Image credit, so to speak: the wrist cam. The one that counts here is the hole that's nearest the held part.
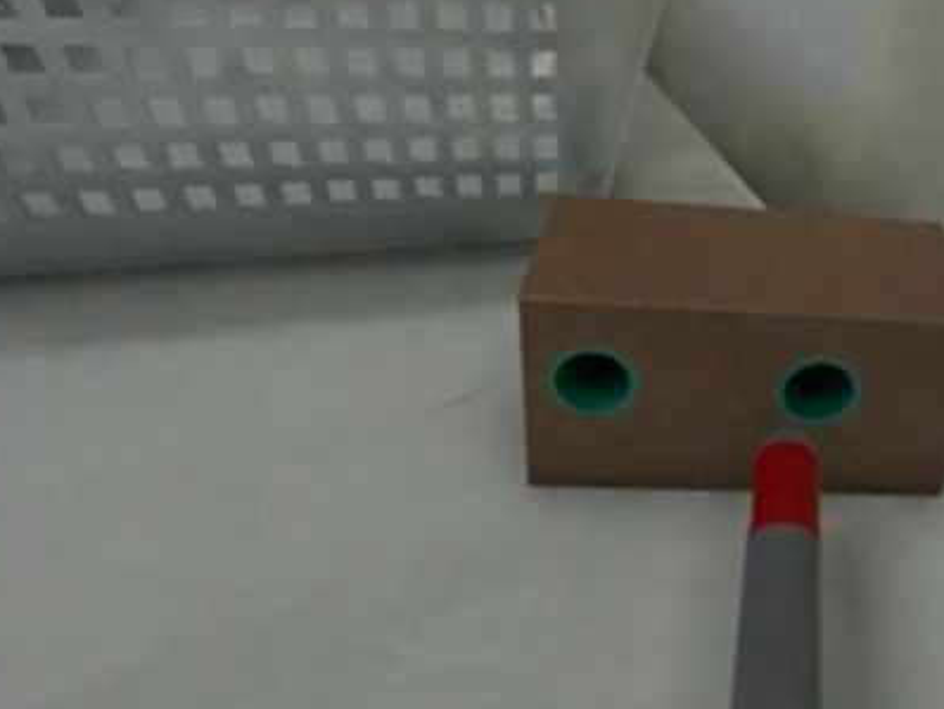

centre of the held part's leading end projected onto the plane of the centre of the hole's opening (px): [782, 392]
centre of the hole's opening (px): [818, 392]

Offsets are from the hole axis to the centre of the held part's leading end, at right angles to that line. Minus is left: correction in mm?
7.2 mm
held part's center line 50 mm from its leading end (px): [777, 684]
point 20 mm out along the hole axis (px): [830, 462]
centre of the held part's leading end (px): [788, 441]

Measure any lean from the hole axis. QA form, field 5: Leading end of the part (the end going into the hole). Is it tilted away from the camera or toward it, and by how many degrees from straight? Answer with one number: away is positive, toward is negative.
5°

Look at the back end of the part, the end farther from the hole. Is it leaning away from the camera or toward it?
Toward it

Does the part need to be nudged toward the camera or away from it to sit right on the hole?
Away from it

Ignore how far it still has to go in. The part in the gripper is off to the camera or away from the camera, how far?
To the camera, 1.2 mm.

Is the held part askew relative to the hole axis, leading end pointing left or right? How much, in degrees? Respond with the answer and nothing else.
right, 6°

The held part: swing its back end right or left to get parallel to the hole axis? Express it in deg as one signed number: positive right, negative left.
+6
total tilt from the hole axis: 7°
